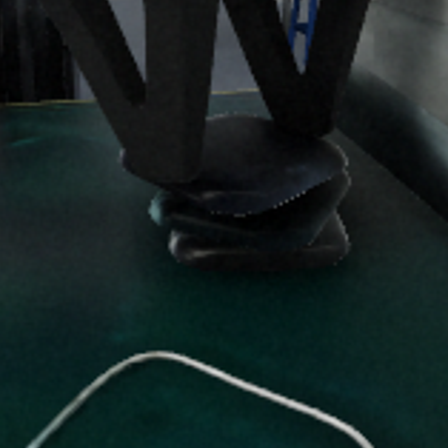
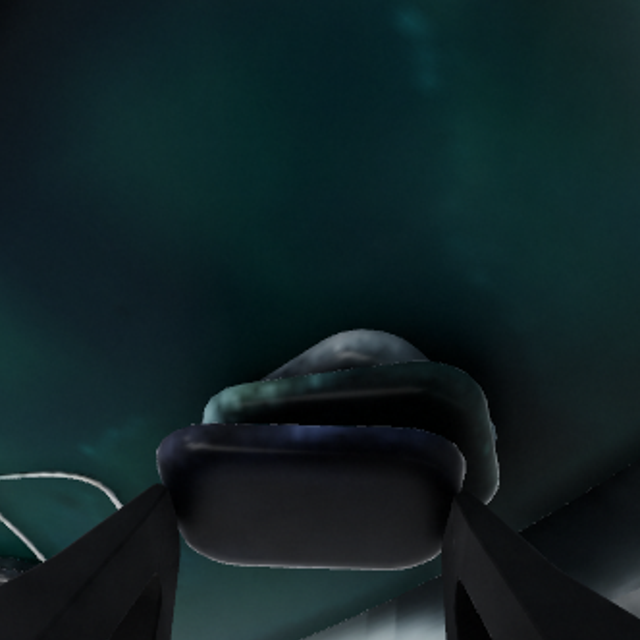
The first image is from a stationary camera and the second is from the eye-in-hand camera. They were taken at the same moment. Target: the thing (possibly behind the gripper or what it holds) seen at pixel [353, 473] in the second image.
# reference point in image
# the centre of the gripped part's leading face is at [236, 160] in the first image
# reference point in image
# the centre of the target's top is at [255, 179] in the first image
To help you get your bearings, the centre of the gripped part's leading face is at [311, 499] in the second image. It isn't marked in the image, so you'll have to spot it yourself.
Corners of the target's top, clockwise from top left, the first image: [141, 200], [227, 138], [352, 159], [296, 236]
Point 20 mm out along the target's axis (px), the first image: [257, 96]
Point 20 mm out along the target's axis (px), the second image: [343, 580]
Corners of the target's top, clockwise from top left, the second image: [192, 417], [468, 382], [495, 520], [266, 540]
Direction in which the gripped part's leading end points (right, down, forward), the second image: [0.03, -0.76, 0.65]
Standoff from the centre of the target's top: 6.3 mm
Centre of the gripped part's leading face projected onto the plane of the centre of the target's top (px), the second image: [315, 468]
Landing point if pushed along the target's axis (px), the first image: [236, 186]
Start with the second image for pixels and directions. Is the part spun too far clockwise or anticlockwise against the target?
clockwise
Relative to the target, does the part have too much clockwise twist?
Yes.
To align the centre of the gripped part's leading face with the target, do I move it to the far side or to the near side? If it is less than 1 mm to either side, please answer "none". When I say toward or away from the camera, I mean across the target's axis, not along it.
none
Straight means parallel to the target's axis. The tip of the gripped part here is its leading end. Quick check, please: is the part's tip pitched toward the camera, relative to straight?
Yes
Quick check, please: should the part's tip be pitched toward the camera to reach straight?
No
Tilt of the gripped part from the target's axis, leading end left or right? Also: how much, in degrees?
3 deg left
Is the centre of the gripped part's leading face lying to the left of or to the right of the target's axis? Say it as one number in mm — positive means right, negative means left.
-6.2
